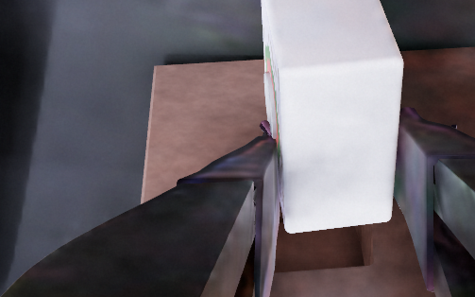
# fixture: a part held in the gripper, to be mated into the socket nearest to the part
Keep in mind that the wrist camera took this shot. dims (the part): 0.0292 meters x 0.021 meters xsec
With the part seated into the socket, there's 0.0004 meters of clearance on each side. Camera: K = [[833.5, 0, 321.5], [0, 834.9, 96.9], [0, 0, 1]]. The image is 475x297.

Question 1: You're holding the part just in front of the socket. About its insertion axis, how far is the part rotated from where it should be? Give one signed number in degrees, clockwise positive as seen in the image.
-4°

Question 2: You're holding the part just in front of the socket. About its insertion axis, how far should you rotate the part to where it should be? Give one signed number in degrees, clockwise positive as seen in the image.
+4°

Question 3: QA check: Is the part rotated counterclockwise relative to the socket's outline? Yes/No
Yes

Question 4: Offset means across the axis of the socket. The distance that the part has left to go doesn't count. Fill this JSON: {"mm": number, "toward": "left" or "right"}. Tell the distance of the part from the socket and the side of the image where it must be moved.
{"mm": 2.5, "toward": "left"}

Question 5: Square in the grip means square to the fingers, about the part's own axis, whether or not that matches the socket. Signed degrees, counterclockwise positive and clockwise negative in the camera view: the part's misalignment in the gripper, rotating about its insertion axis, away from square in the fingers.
6°

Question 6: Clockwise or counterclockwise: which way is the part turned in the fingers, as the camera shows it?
counterclockwise

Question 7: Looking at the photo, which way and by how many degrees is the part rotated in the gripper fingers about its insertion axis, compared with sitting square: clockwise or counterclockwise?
counterclockwise, 6°
